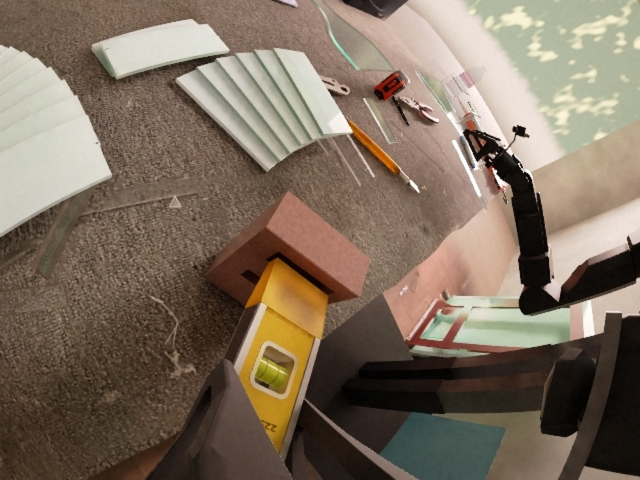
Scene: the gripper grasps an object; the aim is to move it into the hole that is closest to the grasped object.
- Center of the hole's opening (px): (300,276)
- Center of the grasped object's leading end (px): (299,279)
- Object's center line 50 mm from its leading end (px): (269,360)
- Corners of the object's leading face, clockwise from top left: (269,261), (277,256), (328,295), (319,299)
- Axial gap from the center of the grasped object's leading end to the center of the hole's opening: 2.9 mm
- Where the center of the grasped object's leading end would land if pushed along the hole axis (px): (301,275)
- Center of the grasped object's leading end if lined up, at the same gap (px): (298,280)
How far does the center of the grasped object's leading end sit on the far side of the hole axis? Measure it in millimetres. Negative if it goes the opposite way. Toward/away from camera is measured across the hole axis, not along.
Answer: -1.6
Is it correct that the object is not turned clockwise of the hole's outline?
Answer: No
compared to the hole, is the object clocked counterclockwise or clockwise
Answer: clockwise
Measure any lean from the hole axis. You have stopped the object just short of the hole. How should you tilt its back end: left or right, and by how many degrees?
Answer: Left, 3.1°
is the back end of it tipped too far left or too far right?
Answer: right
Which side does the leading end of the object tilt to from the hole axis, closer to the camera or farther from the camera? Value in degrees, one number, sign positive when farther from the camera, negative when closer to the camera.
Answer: 7.1
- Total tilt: 7.7 deg
